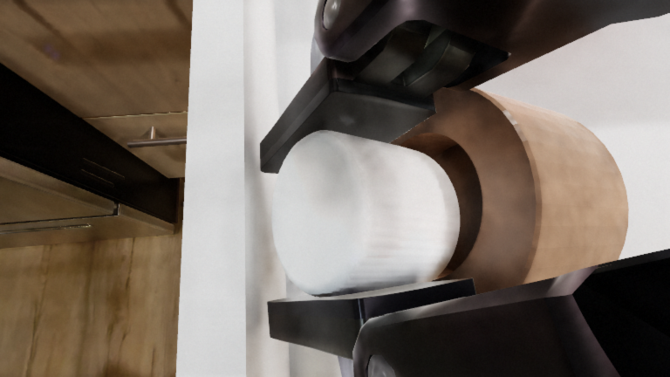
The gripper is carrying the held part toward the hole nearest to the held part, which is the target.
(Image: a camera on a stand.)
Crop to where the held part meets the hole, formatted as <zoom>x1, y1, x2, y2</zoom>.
<zoom>250, 70, 550, 370</zoom>
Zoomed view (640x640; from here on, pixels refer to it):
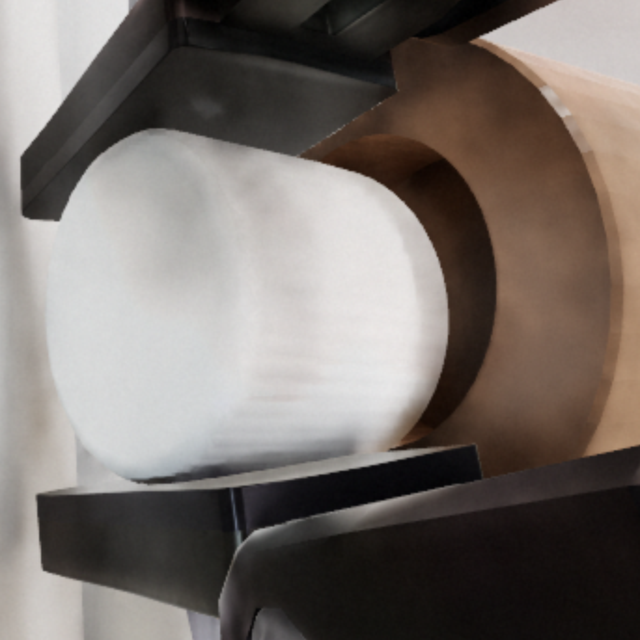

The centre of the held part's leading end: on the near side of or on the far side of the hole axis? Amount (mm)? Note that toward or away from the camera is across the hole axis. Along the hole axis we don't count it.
3.0 mm to the far side

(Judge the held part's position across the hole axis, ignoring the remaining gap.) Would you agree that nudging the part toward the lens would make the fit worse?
No

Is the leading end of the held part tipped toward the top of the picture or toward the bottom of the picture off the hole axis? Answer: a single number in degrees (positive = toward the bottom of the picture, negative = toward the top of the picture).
0

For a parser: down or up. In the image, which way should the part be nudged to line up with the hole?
up

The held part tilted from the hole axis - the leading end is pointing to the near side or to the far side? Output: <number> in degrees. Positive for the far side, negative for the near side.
8

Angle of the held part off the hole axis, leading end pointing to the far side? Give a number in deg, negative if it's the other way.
8
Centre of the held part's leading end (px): (312, 315)
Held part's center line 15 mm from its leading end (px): (199, 313)
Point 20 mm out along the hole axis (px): (188, 282)
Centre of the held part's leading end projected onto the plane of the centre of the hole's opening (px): (337, 315)
